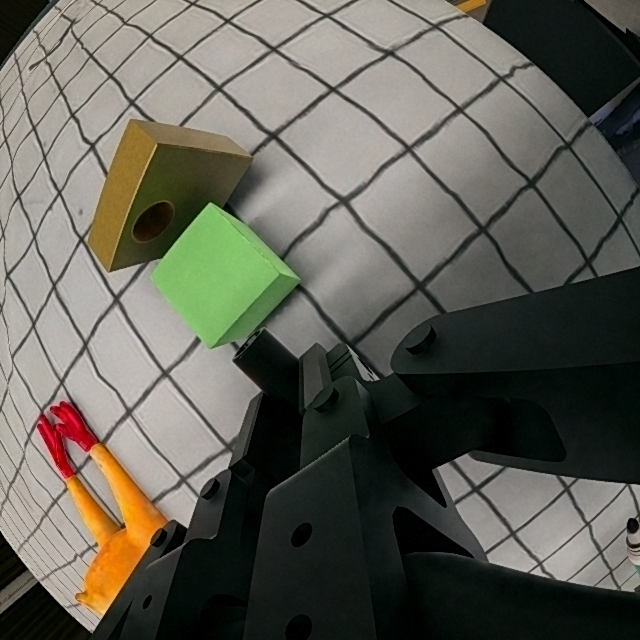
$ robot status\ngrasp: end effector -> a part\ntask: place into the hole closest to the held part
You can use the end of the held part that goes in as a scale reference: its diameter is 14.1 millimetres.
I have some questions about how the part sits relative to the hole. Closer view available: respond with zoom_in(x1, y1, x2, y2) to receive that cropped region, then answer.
zoom_in(50, 100, 370, 420)
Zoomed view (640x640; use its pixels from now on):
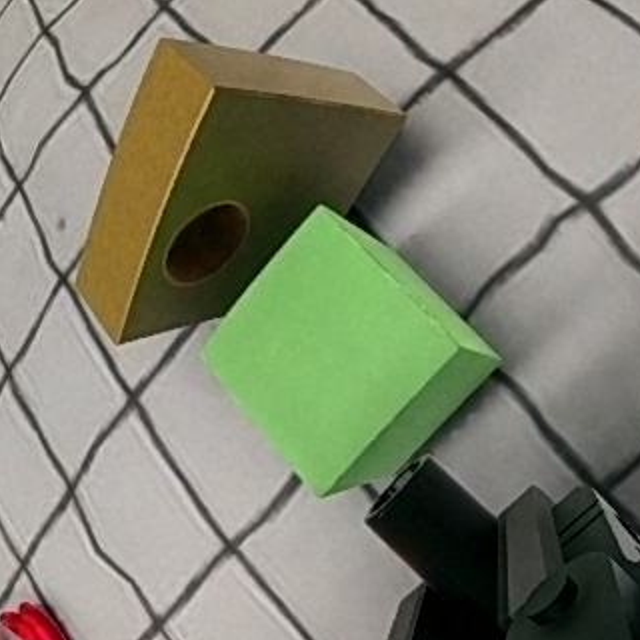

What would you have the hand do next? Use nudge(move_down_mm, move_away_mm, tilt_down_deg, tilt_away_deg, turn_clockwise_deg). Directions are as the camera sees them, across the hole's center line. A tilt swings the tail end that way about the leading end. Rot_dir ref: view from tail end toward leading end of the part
nudge(-3.9, 4.5, 1, -15, 0)

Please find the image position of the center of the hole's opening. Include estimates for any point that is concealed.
[207, 244]

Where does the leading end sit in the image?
[395, 486]

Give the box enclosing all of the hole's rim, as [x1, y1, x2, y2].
[166, 204, 246, 283]

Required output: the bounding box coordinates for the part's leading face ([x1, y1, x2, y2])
[362, 452, 428, 521]

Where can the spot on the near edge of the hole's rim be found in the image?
[189, 221]

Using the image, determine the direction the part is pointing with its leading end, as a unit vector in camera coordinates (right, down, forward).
[-0.67, -0.70, -0.23]

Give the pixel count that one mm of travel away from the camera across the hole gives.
3.2

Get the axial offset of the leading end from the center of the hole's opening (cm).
5.44 cm

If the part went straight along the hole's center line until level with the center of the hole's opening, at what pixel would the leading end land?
[180, 248]

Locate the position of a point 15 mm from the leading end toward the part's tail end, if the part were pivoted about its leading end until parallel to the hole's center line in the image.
[470, 562]

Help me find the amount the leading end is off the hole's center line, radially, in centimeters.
0.60 cm
